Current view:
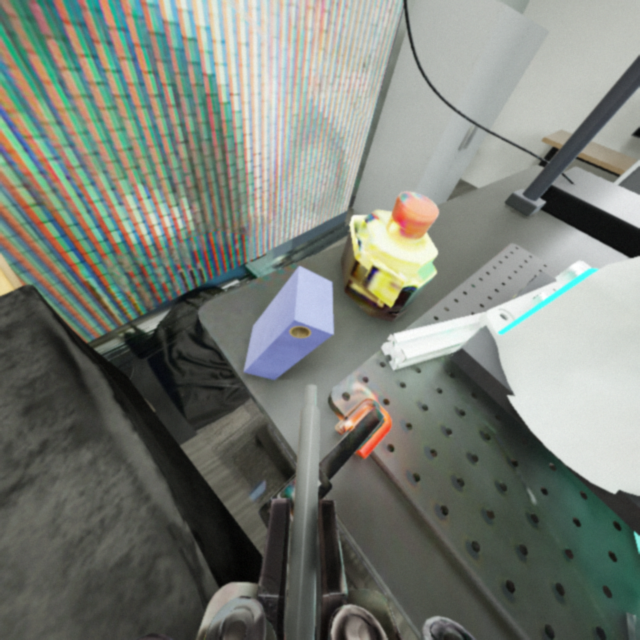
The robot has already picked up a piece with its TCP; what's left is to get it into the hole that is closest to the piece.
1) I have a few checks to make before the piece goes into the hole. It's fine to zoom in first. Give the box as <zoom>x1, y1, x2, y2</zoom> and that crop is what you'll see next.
<zoom>240, 280, 420, 460</zoom>
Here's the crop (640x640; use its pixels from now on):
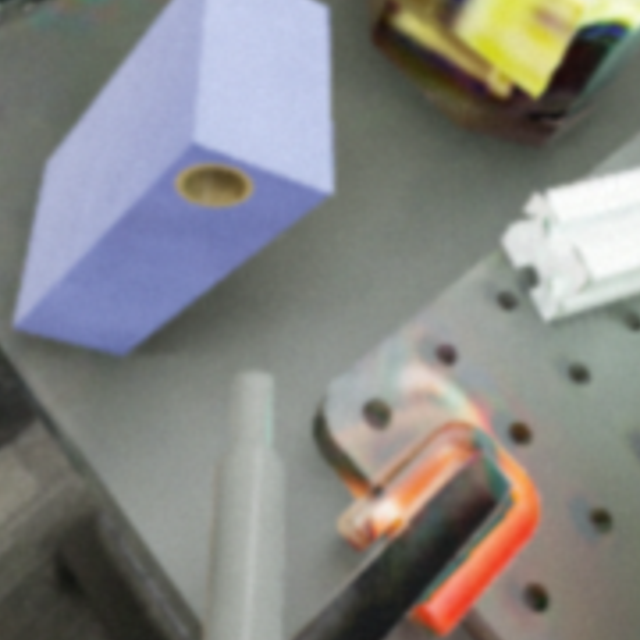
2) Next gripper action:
Shift the piece 8.1 mm to the left and 2.2 mm further from the camera. Then guide it straight in.
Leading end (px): (254, 379)
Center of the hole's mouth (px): (214, 186)
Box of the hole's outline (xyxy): [182, 167, 246, 203]
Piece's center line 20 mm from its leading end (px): (247, 517)
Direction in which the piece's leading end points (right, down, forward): [0.03, -0.80, 0.60]
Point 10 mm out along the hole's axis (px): (211, 234)
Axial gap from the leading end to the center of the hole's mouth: 36.4 mm
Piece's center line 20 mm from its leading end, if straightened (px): (249, 517)
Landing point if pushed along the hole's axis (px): (260, 181)
